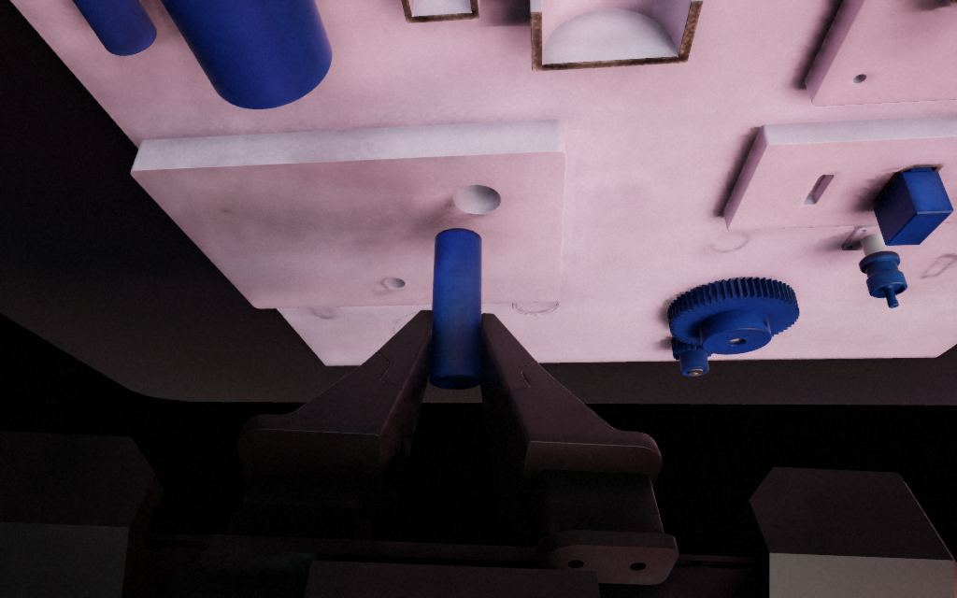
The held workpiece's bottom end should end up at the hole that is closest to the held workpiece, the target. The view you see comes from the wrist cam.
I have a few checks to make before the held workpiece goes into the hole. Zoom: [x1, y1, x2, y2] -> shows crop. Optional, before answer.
[330, 80, 640, 390]
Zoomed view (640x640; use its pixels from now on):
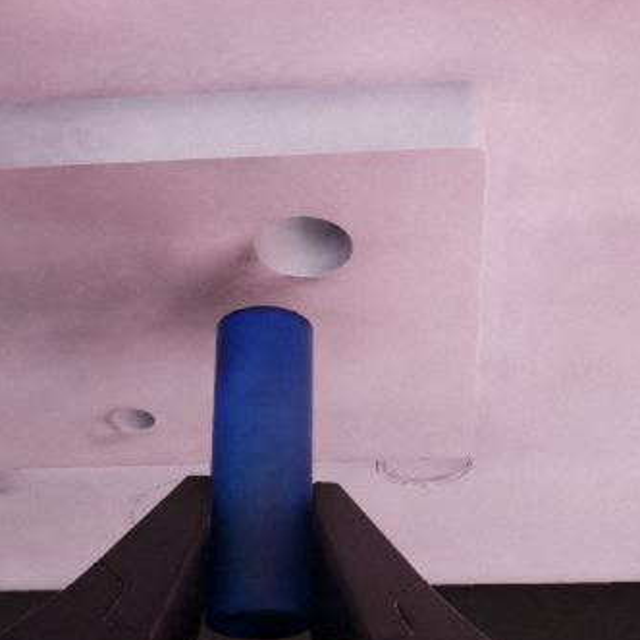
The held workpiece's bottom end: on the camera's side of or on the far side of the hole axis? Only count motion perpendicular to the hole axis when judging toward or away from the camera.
camera's side
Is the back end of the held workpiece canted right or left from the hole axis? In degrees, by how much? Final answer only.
right, 0.8°
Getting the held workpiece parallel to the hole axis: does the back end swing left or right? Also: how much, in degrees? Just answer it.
left, 0.8°
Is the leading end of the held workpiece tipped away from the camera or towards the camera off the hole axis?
towards
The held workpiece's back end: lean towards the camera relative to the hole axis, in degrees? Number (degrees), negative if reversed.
-4.3
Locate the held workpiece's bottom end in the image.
(265, 328)
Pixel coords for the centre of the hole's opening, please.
(304, 247)
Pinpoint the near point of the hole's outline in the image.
(305, 217)
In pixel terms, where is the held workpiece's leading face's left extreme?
(216, 327)
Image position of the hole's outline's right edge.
(352, 249)
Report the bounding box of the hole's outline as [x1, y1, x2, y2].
[256, 217, 352, 276]
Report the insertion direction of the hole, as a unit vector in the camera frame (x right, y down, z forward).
[0.02, -0.89, 0.46]
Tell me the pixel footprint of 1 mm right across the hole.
5.7
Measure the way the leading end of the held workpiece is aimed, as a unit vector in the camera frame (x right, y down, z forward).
[0.01, -0.92, 0.39]
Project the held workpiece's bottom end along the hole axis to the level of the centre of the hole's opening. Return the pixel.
(269, 219)
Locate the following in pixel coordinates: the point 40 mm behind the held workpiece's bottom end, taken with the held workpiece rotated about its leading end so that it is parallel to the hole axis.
(255, 559)
